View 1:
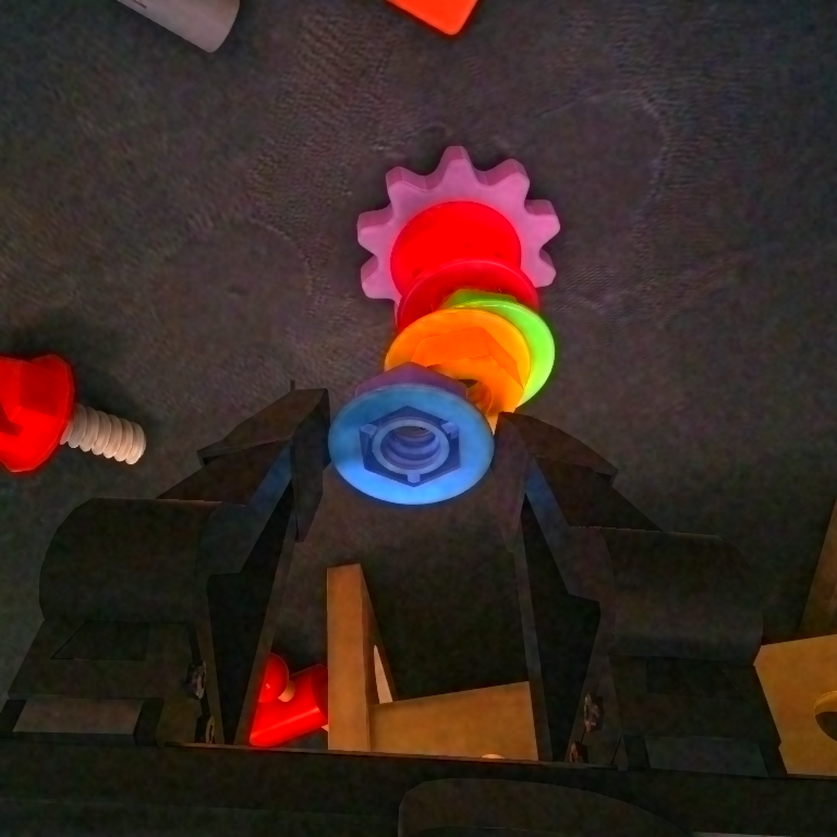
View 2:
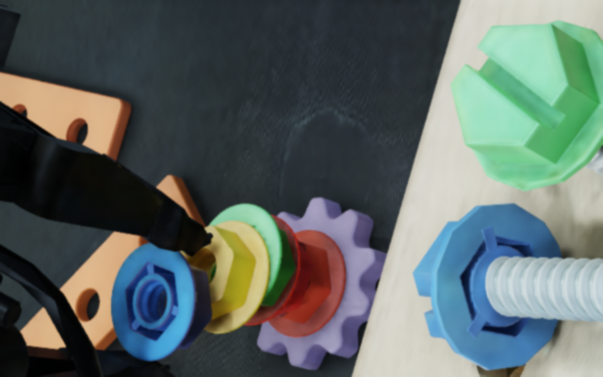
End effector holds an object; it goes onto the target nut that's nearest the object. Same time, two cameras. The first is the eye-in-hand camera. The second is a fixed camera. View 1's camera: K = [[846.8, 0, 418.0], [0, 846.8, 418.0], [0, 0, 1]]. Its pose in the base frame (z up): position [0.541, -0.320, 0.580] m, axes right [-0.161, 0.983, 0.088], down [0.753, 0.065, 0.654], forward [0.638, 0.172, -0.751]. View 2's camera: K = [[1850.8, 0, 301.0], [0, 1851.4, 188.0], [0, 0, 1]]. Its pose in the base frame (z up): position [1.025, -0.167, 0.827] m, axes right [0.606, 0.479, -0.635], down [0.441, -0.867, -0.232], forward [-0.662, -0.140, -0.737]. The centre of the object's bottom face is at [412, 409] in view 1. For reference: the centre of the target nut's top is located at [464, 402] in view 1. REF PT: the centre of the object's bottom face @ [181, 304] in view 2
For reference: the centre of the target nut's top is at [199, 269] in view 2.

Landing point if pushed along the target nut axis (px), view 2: [184, 305]
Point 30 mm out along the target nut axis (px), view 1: [484, 501]
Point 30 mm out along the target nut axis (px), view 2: [128, 247]
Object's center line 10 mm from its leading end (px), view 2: [157, 301]
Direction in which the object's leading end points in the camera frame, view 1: [0.03, -0.67, 0.74]
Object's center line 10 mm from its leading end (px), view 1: [411, 441]
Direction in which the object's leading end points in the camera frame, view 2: [0.66, 0.12, 0.74]
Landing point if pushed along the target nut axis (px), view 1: [412, 405]

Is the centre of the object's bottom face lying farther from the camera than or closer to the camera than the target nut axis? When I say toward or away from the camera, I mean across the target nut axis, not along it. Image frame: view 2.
Farther

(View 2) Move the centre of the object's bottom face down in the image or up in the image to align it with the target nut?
Up

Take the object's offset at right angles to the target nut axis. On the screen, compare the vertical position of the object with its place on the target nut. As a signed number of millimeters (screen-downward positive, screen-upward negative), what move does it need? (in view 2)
-11.4 mm

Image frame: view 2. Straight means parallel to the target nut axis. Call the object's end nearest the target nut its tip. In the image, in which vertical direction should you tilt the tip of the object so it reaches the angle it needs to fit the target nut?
Down

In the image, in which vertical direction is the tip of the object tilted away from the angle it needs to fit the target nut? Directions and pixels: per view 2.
Up
